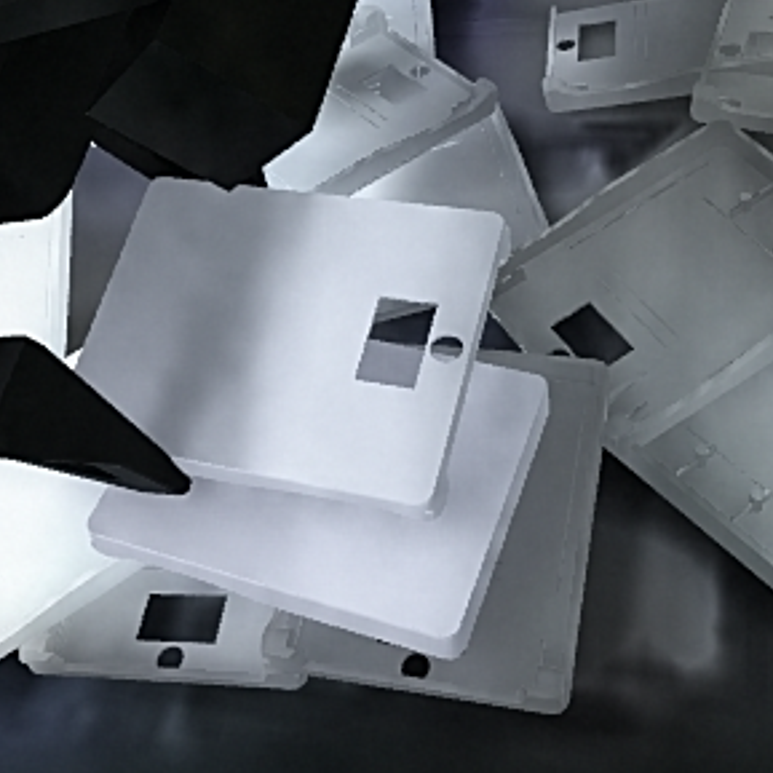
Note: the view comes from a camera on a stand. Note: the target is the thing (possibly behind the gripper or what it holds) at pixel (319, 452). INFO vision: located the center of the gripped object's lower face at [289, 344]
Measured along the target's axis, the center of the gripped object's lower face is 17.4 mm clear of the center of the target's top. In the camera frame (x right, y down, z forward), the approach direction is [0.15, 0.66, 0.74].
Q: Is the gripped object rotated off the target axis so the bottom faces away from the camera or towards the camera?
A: away
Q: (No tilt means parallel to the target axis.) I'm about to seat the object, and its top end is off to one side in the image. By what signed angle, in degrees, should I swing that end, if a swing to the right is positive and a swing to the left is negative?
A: 8°
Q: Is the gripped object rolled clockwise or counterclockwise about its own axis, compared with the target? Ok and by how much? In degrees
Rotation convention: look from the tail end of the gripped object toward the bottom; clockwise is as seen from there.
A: 3 degrees counterclockwise
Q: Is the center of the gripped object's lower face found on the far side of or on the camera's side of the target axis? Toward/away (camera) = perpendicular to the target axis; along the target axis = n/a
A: far side
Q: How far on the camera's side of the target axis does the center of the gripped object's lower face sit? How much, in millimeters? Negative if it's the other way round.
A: -17.7
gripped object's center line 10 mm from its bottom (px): [276, 323]
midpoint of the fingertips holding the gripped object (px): [215, 347]
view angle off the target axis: 36 degrees
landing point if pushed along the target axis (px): [303, 391]
